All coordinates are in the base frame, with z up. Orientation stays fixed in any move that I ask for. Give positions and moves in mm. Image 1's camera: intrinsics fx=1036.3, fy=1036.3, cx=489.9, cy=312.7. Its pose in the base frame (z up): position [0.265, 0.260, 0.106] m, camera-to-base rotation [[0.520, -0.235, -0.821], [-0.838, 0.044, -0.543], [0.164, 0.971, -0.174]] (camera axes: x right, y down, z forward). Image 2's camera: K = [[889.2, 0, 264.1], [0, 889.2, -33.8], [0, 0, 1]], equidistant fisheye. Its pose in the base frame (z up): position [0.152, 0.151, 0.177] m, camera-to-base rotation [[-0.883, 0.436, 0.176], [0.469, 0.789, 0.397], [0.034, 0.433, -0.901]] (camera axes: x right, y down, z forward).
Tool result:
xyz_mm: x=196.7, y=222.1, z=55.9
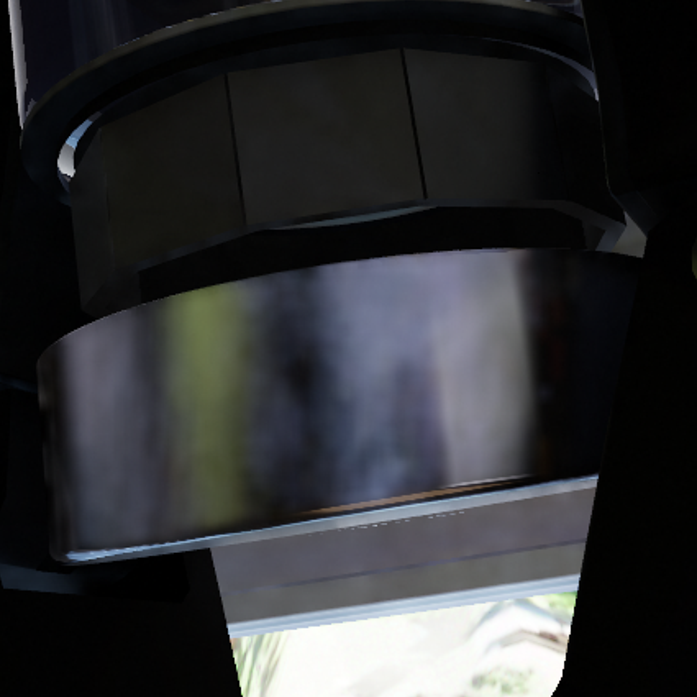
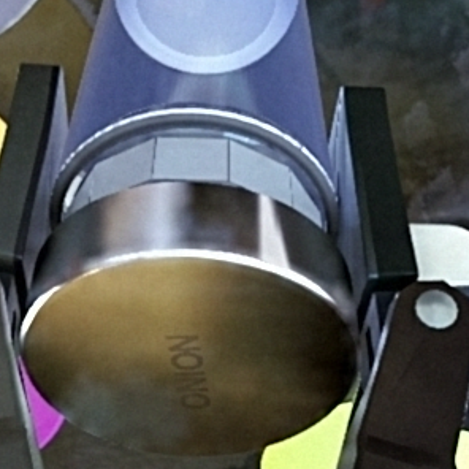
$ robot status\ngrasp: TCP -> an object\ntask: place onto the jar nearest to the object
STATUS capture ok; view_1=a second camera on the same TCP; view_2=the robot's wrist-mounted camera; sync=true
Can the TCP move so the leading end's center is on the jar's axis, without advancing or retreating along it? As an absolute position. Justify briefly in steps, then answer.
Now at x=196.7, y=222.1, z=55.9
Move by x=0.1, y=-0.1, z=0.0
x: 196.7 + 0.1 = 196.8
y: 222.1 - 0.1 = 222.0
z: 55.9 + 0.0 = 55.9
Answer: x=196.8, y=222.0, z=55.9

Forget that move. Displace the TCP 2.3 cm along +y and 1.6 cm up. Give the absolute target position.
x=196.7, y=245.1, z=71.9
